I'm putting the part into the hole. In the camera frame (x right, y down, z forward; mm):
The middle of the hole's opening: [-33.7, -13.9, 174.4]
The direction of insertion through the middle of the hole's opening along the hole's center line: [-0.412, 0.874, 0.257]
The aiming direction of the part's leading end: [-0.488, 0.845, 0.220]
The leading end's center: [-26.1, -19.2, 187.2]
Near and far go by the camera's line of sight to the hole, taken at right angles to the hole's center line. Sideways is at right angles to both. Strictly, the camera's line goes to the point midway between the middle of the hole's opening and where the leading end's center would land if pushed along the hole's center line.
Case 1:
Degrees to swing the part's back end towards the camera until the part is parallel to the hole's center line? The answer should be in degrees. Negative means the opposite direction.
1
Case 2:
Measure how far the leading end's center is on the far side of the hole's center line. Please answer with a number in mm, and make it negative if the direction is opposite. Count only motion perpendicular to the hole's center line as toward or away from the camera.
13
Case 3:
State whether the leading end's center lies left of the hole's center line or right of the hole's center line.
Right
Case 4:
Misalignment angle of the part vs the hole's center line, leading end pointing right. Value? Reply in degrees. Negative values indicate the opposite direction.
-5
